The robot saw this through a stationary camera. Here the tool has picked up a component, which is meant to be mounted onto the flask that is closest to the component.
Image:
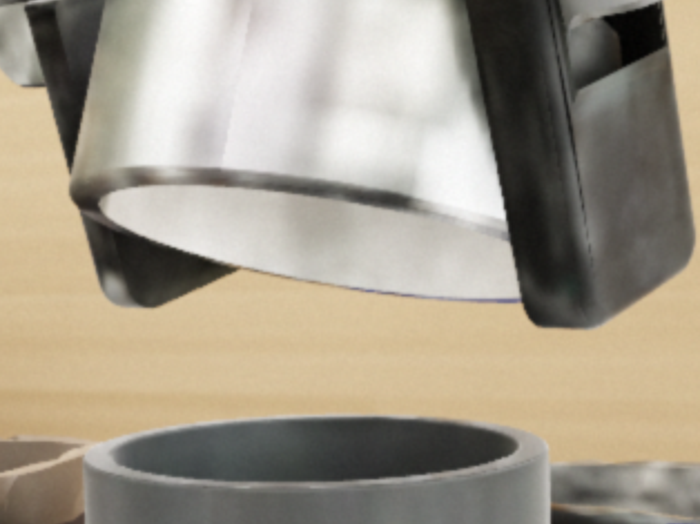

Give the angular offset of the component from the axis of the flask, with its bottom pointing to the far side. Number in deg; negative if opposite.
-12

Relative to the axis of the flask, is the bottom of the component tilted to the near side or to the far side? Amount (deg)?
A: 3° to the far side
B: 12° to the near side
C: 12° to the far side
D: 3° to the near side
B

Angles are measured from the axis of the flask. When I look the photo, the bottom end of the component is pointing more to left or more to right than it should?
left
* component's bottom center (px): (329, 247)
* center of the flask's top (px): (312, 445)
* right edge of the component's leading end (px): (599, 291)
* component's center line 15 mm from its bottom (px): (352, 110)
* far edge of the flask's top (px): (312, 413)
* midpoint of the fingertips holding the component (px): (379, 322)
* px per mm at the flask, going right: 9.6
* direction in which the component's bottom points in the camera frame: [-0.18, 0.98, -0.11]
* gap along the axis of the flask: 20.5 mm
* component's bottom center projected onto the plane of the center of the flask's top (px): (335, 441)
